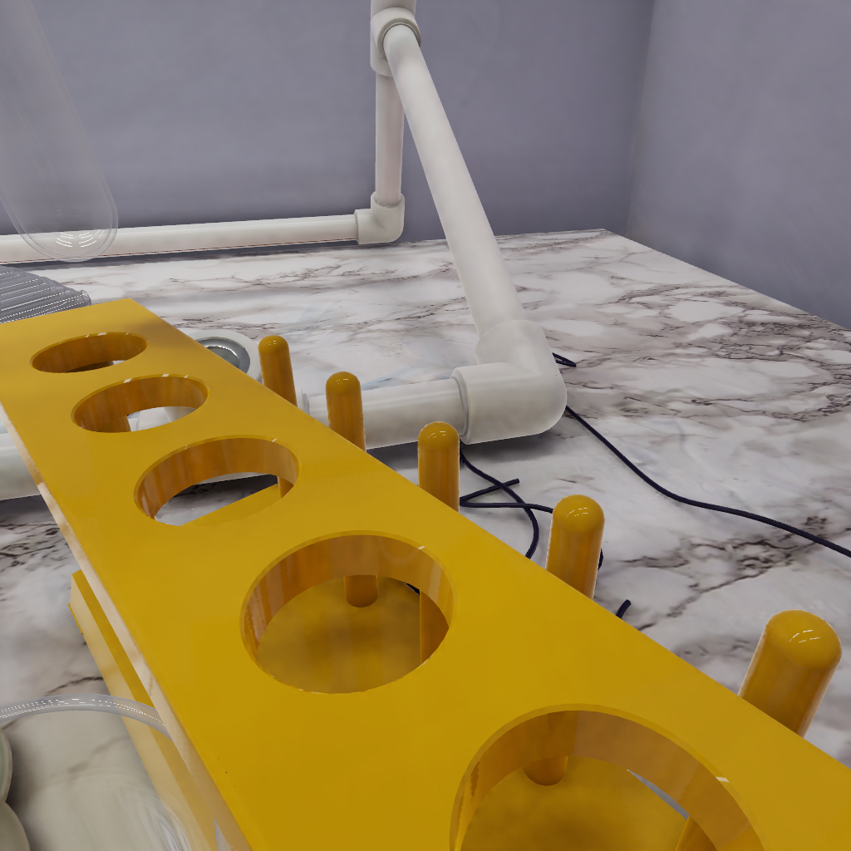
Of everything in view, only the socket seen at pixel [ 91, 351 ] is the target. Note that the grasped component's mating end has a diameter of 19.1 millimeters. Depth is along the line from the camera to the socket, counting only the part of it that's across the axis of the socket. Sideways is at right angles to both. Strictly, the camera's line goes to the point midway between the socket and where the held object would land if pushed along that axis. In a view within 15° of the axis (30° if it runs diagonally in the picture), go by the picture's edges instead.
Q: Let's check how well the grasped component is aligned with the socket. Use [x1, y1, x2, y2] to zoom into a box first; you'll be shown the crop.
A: [0, 60, 470, 530]
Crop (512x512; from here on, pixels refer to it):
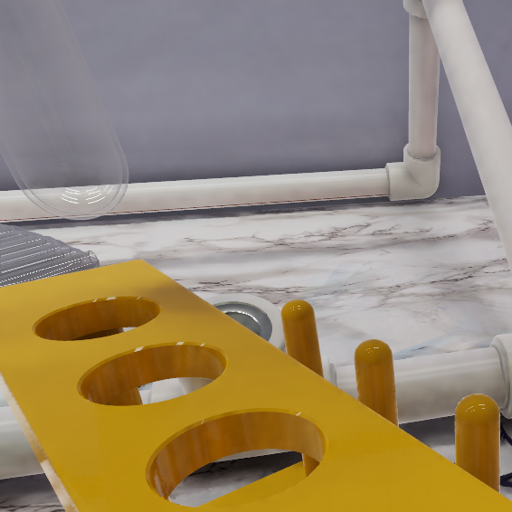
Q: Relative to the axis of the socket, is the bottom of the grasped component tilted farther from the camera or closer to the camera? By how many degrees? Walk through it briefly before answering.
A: If it were straight, the grasped component would be seen about 78° from end-on
It's seen about 75° from end-on
Its top leans 78 - 75 = 3° closer to the camera, so its bottom points farther from the camera
=> 3° farther
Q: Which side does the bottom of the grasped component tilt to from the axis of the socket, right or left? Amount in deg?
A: 9° right
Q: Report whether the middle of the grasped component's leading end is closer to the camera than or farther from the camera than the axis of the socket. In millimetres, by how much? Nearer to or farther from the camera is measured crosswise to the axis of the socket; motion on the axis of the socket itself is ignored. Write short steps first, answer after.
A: Bottom at (94, 216), socket at (99, 317)
Gap along the axis ≈ 16.6 mm
Pushed straight in, it lands at (117, 295)
Its miss has a component of 18.5 px farther from the camera
Scale that way ≈ 1.58 px/mm
Offset = 18.5 / 1.58 = 11.7 mm
=> 11.7 mm farther
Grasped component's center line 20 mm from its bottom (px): (44, 110)
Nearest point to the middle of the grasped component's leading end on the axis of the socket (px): (72, 232)
